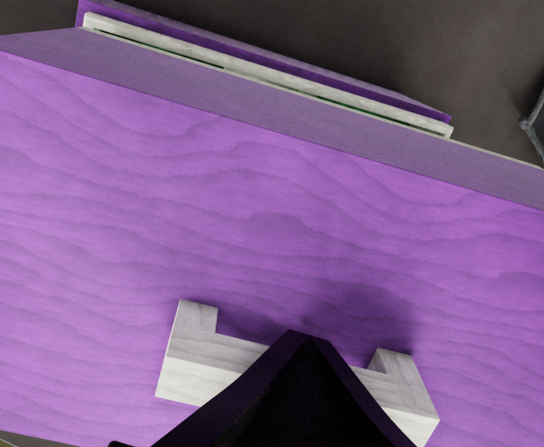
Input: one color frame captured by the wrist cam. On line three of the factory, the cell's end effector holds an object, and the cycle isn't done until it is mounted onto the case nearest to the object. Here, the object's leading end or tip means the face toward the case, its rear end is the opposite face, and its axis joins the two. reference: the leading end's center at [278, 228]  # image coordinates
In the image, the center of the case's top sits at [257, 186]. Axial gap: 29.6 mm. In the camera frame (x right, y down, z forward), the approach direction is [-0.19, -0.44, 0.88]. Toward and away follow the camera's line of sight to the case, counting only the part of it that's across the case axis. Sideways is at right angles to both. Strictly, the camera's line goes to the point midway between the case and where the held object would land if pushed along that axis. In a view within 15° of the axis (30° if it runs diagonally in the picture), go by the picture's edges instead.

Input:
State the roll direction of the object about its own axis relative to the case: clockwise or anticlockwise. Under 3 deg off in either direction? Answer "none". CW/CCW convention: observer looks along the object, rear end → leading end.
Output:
none
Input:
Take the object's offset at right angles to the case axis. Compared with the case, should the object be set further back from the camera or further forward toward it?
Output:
Further forward
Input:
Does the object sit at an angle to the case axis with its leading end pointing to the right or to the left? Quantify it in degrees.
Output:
right, 8.8 deg
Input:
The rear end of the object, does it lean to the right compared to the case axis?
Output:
no
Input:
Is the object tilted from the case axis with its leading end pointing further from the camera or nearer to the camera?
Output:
further
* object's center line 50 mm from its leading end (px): [286, 294]
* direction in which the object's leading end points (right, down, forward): [0.00, -0.41, 0.91]
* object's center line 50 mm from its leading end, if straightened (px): [316, 298]
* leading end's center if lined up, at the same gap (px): [272, 213]
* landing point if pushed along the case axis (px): [263, 199]
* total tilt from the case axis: 11.4 deg
